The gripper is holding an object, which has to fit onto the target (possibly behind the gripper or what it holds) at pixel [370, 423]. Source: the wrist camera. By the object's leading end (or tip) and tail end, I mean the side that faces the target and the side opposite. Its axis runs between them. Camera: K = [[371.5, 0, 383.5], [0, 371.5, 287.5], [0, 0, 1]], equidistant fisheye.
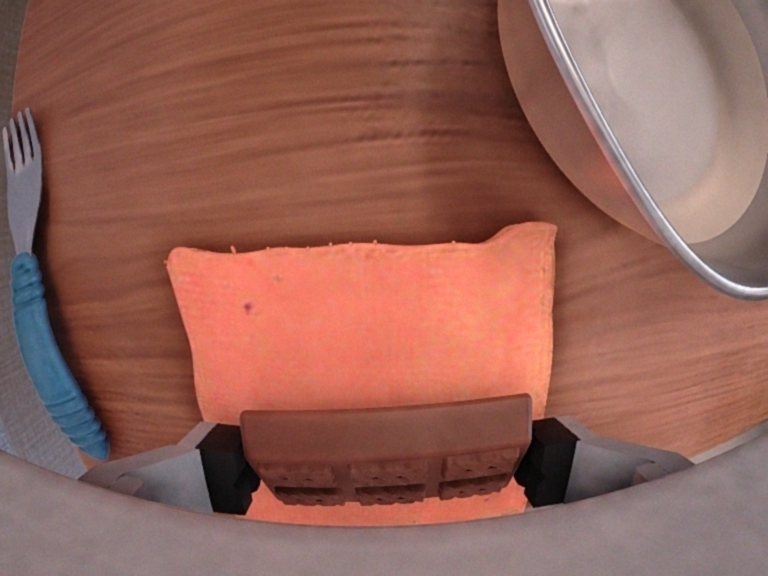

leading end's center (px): [388, 444]
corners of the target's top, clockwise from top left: [162, 250], [560, 222], [524, 521], [244, 535]
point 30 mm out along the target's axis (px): [368, 500]
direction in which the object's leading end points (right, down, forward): [-0.03, -0.60, 0.80]
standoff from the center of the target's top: 10.3 mm
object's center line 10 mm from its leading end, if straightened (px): [389, 469]
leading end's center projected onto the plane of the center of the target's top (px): [387, 421]
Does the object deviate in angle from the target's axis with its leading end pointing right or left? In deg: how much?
1.2° left
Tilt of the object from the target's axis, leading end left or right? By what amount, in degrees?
1.2° left
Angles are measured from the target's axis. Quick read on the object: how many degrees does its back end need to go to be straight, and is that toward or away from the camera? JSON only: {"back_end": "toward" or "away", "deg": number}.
{"back_end": "toward", "deg": 23.2}
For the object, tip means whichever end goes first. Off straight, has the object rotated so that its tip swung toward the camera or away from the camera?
Toward the camera
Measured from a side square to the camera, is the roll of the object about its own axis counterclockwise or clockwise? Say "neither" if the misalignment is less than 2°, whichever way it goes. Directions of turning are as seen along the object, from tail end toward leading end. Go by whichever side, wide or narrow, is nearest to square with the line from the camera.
neither
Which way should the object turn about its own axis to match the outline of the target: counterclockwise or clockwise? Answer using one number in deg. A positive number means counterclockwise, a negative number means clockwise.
-0.2
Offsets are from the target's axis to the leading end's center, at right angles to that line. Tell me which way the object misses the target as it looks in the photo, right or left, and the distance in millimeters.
Right, 4.5 millimeters
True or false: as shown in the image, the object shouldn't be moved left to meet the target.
False
